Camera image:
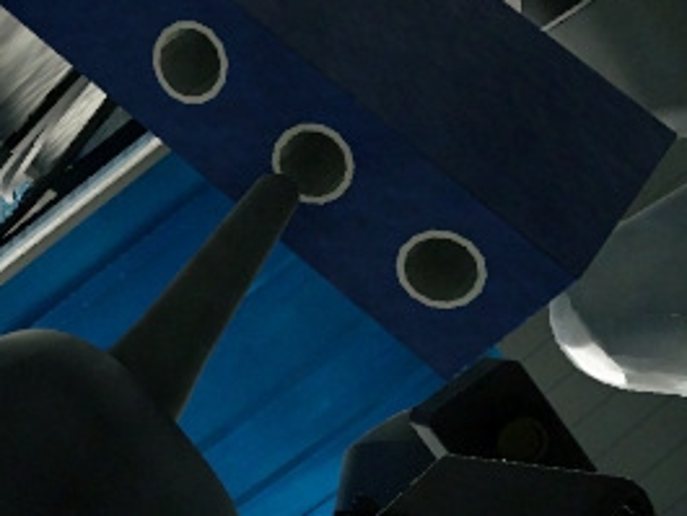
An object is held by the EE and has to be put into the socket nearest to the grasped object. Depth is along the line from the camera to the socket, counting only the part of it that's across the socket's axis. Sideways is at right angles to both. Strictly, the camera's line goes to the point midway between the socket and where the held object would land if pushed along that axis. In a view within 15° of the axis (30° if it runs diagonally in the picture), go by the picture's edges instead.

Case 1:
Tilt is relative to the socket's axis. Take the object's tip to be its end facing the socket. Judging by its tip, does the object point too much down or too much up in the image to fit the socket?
up

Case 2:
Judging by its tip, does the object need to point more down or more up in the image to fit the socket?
down

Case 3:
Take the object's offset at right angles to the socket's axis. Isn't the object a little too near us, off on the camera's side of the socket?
No

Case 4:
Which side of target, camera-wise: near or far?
Far.

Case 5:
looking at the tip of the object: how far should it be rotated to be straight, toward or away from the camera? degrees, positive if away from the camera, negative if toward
-3°

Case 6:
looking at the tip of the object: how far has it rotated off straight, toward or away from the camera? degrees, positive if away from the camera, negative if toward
+3°
